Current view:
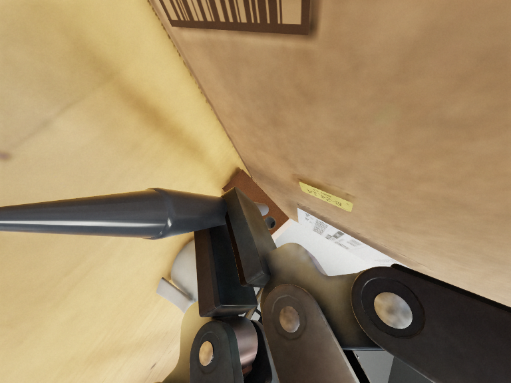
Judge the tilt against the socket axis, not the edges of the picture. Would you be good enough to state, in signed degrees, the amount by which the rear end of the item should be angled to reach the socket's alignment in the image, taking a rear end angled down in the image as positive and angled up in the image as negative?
-12°
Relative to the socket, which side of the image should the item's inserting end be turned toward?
Right
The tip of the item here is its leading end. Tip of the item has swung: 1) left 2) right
1
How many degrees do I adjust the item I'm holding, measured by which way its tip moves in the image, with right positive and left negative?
2°
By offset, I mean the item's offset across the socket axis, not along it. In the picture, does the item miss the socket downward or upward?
It misses upward in the picture.
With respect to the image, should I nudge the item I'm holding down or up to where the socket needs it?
down
